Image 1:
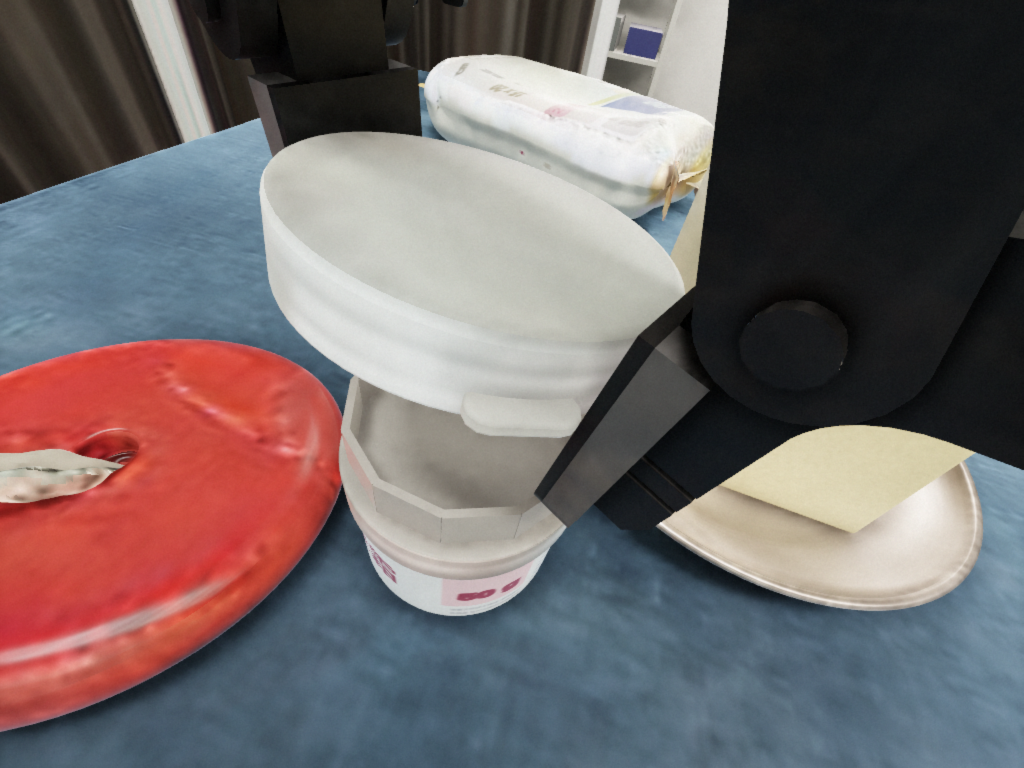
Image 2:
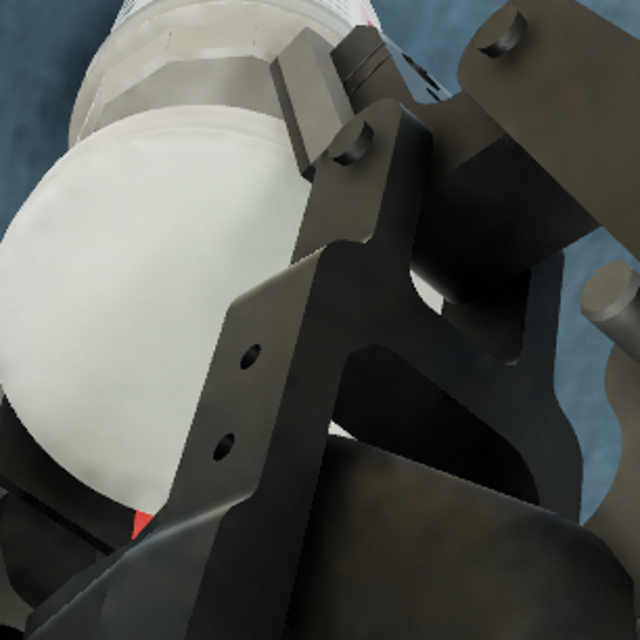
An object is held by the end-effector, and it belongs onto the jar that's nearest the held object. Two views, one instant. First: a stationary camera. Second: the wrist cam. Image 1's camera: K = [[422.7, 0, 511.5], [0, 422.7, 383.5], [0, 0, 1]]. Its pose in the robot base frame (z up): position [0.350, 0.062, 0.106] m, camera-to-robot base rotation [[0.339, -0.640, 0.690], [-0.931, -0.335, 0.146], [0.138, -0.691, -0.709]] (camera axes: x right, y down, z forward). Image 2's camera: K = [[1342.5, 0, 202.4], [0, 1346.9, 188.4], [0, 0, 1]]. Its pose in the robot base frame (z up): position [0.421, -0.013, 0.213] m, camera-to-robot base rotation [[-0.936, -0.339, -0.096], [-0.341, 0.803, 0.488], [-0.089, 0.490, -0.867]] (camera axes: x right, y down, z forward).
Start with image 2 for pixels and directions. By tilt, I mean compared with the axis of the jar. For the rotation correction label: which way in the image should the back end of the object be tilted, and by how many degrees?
Right, 4°

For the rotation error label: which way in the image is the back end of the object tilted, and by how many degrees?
Left, 4°

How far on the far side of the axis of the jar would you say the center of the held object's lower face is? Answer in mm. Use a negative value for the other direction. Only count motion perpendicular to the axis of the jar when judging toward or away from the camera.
+1.2

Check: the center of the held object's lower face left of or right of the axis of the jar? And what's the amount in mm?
Left, 0.1 mm

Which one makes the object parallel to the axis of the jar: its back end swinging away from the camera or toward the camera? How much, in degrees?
Away, 8°

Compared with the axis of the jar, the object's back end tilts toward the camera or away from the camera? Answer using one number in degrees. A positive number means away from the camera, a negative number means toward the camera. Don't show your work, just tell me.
-8
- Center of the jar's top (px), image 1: (473, 402)
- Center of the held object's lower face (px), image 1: (477, 284)
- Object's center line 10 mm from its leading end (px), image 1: (495, 217)
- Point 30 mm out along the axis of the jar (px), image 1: (489, 256)
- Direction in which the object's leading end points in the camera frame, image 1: [-0.28, 0.71, 0.65]
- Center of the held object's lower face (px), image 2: (209, 302)
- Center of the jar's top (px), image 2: (226, 194)
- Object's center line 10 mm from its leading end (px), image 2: (198, 338)
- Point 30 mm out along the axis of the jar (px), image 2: (208, 315)
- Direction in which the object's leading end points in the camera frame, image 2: [0.15, -0.35, 0.92]
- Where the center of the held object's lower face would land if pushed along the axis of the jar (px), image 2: (224, 202)
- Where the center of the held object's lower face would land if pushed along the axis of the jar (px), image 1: (466, 400)

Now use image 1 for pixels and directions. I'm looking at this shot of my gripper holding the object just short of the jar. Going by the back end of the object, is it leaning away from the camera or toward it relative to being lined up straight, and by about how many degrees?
Away from the camera, 3°
